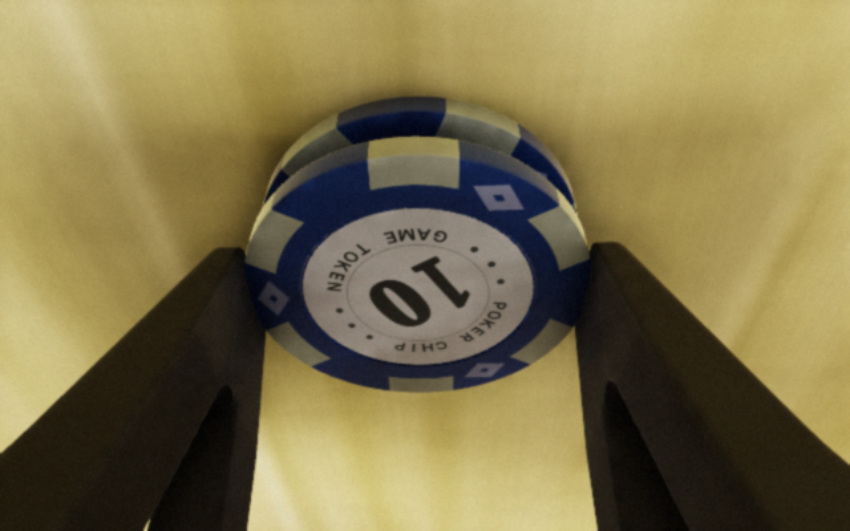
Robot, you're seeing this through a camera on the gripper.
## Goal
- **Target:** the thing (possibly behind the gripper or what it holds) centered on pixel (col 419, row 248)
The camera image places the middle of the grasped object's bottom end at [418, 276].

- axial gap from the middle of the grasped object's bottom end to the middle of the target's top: 6 mm
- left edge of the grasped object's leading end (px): [251, 274]
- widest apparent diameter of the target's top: 319 px
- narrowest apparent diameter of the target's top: 230 px
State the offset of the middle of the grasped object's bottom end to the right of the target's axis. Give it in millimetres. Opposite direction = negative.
0
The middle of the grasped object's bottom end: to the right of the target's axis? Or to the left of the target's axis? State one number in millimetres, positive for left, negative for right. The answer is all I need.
0
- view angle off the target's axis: 44 degrees
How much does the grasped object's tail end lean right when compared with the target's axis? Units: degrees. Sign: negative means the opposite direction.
0
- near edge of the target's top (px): [421, 109]
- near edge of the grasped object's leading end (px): [420, 135]
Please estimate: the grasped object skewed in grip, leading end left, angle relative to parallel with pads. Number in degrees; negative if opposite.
0
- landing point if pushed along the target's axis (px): [418, 244]
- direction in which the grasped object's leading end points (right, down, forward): [0.00, -0.71, 0.71]
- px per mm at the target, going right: 7.8
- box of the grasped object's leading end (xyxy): [249, 135, 586, 374]
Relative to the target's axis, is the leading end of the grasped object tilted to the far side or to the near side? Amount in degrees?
0 degrees
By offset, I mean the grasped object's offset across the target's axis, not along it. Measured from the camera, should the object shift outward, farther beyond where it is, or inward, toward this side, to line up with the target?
Outward
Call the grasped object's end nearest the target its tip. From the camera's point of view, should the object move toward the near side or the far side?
Toward the far side.
